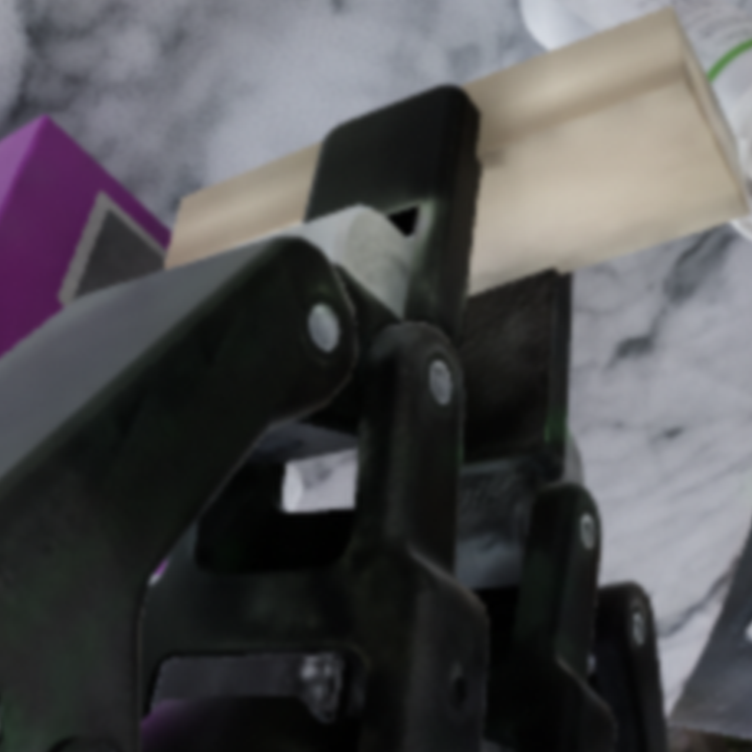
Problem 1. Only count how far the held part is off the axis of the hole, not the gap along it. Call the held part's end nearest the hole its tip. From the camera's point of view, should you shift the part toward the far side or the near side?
The near side

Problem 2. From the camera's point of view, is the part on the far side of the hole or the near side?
The far side

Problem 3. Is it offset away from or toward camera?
Away

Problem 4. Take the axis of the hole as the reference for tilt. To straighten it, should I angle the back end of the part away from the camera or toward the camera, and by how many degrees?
Toward the camera, 4 degrees

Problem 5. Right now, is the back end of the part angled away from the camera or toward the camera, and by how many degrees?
Away from the camera, 4 degrees

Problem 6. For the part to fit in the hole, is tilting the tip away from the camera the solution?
Yes
